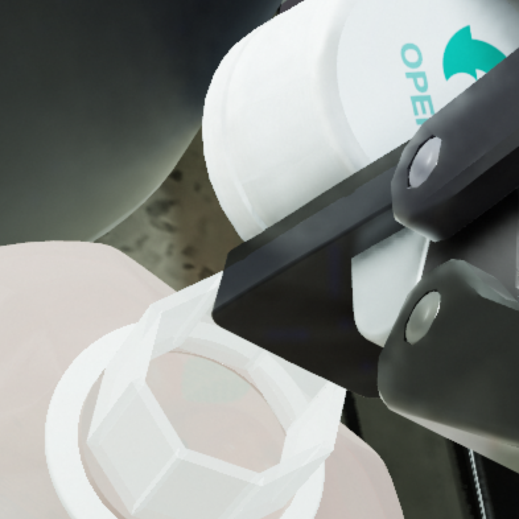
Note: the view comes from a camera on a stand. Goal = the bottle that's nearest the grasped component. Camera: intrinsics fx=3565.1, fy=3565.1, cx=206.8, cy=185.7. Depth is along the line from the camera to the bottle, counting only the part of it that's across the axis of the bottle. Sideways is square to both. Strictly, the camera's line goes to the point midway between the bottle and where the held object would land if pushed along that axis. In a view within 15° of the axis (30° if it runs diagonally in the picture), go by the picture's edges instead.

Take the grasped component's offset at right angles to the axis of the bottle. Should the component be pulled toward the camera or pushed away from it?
pulled

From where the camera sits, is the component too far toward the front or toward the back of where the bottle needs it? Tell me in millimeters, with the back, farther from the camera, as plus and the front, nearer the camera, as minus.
+7 mm

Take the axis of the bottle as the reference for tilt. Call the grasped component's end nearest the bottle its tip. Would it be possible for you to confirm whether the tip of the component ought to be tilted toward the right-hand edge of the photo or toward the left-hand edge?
It ought to be tilted toward the right-hand edge.
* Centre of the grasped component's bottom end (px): (333, 158)
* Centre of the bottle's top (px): (241, 376)
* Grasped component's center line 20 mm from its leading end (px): (441, 88)
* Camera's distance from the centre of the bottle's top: 38.8 cm
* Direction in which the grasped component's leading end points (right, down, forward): [-0.50, 0.33, 0.80]
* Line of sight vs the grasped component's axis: 38.7 degrees

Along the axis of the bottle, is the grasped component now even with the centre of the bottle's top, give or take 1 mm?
No
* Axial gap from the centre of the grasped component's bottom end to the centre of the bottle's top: 34 mm
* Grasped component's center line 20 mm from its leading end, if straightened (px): (403, 67)
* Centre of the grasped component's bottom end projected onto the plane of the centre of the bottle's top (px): (228, 294)
